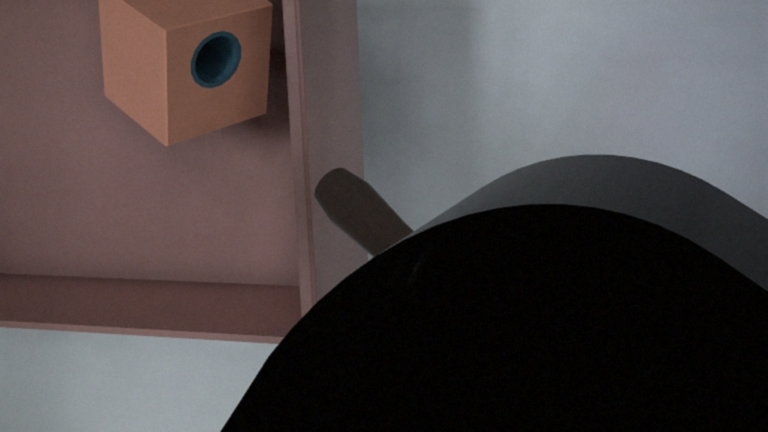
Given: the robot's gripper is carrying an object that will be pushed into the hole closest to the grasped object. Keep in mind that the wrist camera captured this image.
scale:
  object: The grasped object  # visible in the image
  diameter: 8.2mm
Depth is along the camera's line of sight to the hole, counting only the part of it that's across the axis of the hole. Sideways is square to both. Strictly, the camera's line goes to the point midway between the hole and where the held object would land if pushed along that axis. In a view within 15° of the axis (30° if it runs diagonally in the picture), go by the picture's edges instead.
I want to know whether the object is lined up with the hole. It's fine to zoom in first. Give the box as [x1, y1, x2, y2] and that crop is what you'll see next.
[60, 0, 480, 420]
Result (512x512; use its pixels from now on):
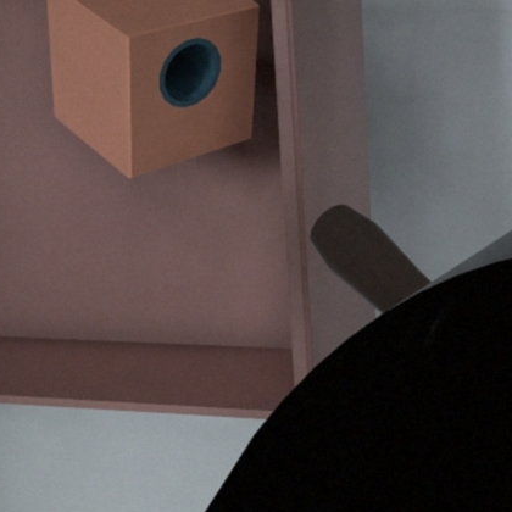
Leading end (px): (331, 226)
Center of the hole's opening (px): (190, 73)
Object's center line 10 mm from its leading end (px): (380, 272)
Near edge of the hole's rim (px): (171, 58)
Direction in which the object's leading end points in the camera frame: [-0.64, -0.59, 0.50]
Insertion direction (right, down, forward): [-0.69, -0.50, 0.53]
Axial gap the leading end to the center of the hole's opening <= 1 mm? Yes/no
No
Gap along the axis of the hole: 42.1 mm
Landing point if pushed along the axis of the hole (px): (145, 88)
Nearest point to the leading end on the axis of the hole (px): (377, 204)
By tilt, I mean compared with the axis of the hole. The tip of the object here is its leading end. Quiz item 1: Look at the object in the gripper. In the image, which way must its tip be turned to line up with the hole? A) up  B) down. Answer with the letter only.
B
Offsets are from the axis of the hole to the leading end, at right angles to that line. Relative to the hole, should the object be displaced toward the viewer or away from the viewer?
Away from the viewer
